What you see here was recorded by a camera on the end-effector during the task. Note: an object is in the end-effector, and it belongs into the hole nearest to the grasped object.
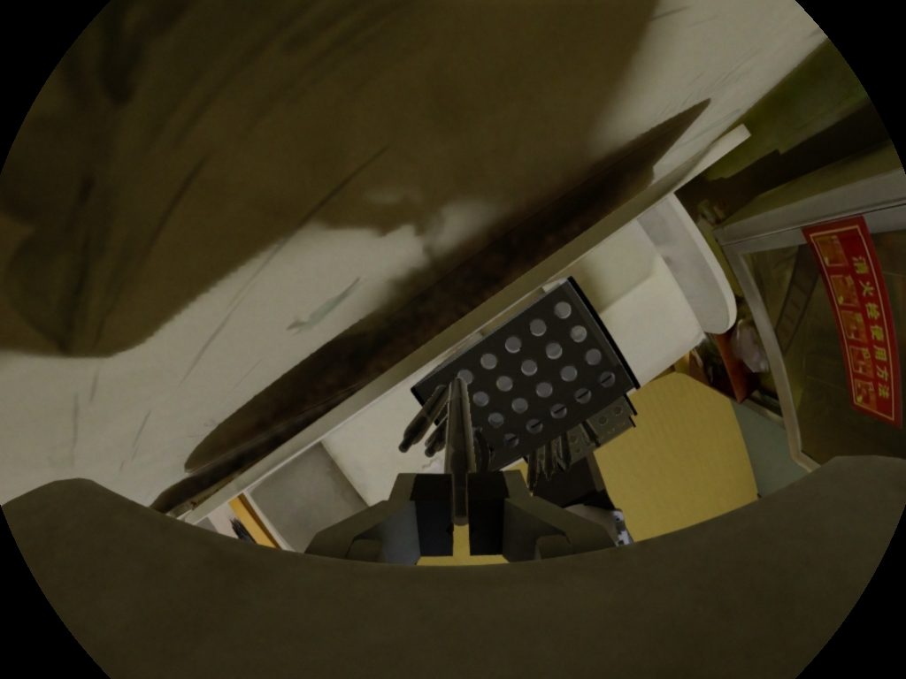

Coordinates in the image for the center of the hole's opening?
(465, 377)
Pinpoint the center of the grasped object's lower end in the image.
(458, 379)
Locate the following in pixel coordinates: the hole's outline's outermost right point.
(472, 377)
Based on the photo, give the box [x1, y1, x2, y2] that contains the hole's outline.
[457, 369, 472, 384]
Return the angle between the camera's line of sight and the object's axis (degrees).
14.8 deg
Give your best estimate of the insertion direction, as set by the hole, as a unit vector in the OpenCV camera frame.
[0.22, -0.13, 0.97]
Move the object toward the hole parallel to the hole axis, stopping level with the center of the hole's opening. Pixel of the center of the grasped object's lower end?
(462, 373)
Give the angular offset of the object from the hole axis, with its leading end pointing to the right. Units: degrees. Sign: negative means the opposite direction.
-12.2
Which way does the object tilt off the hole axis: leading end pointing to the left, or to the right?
Left
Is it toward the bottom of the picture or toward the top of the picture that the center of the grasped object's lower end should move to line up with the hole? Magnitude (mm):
Down, 2.4 mm
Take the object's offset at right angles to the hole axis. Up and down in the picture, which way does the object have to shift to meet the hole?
Down
